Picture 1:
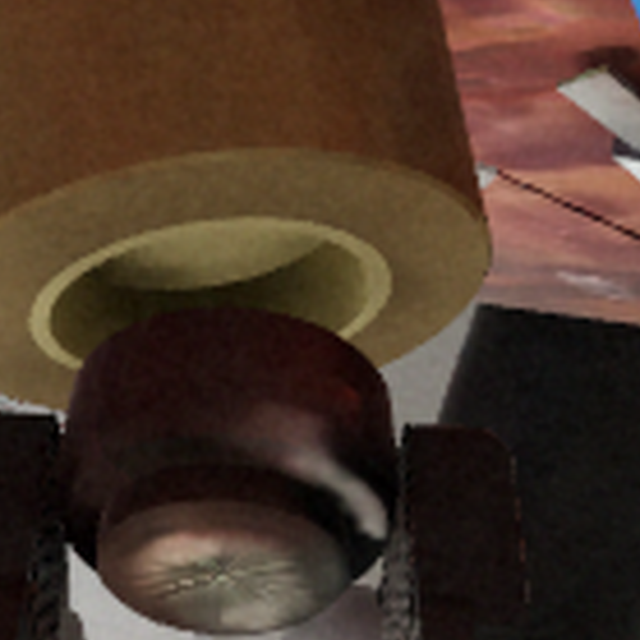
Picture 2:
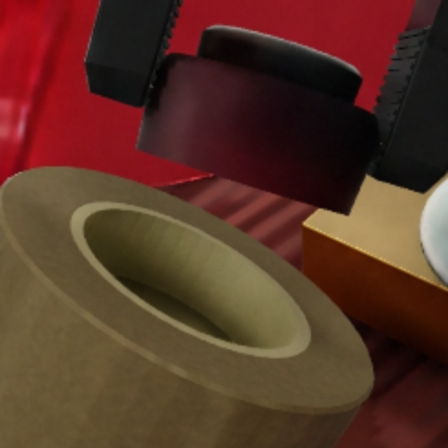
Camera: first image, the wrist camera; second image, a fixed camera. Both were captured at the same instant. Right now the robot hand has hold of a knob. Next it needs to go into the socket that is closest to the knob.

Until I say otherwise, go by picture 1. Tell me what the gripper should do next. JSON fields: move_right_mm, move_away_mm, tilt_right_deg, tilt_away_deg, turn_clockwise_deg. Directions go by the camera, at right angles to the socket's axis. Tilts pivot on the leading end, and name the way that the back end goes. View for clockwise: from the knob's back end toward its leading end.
{"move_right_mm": -0.5, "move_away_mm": 4.7, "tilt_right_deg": 9, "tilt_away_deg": 16, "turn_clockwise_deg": 0}
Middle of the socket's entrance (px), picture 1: (211, 310)
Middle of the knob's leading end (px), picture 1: (230, 412)
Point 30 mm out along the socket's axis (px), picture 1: (253, 615)
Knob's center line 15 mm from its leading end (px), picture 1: (222, 555)
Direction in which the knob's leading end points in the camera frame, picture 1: [0.06, -0.81, 0.59]
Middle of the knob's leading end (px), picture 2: (241, 182)
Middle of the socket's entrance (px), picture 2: (192, 274)
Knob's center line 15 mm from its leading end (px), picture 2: (278, 67)
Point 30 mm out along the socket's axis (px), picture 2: (309, 66)
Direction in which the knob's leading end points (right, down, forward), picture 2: [-0.29, 0.94, 0.17]
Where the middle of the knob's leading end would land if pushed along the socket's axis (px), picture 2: (196, 262)
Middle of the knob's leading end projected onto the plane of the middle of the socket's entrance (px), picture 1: (213, 288)

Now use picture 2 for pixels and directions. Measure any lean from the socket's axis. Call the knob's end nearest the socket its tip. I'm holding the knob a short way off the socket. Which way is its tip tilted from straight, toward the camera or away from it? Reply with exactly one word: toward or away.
toward
